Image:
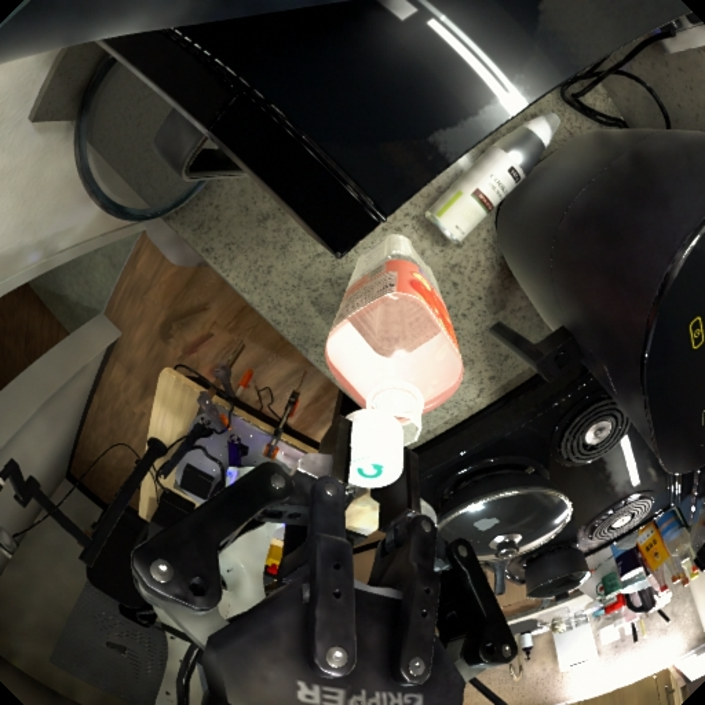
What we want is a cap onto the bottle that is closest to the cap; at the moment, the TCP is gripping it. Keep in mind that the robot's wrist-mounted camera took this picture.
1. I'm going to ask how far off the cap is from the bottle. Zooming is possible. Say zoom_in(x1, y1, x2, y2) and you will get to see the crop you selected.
zoom_in(290, 330, 440, 480)
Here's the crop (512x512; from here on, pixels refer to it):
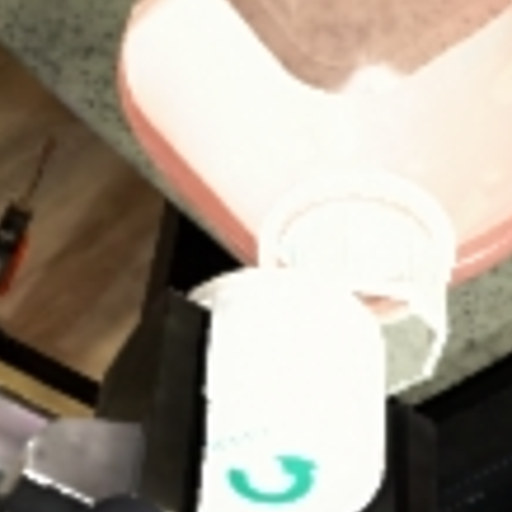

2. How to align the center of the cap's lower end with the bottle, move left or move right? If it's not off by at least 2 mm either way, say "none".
Right

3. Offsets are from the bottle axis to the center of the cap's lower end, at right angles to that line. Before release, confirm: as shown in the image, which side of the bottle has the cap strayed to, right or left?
Left

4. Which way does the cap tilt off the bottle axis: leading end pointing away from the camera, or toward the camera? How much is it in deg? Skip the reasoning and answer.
1° away

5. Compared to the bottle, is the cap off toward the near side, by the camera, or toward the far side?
Toward the near side, 3.6 mm.
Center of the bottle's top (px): [363, 343]
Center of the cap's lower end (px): [275, 349]
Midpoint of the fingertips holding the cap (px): [269, 394]
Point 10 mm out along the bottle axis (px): [363, 391]
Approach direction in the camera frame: [0.11, -0.50, 0.86]
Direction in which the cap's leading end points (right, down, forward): [0.10, -0.49, 0.87]
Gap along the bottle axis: 5.7 mm
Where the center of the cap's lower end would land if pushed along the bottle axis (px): [277, 322]
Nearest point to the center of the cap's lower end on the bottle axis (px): [363, 370]
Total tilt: 1°
